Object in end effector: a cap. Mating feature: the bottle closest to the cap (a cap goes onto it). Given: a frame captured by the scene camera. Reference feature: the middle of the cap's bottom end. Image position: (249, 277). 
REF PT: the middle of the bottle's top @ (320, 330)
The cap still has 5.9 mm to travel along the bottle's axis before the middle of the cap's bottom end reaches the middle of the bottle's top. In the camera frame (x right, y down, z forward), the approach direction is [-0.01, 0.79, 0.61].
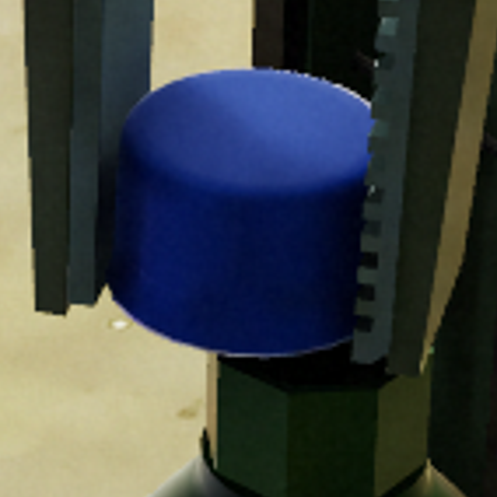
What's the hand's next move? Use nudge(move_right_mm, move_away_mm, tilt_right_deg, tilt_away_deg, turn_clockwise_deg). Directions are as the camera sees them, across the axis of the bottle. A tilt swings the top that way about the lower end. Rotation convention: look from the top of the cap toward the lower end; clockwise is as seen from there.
nudge(7.9, -1.0, -1, -1, 0)
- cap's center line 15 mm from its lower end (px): (256, 158)
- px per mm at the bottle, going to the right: 9.2
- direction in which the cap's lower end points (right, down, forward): [-0.03, 0.80, 0.60]
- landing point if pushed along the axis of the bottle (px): (248, 322)
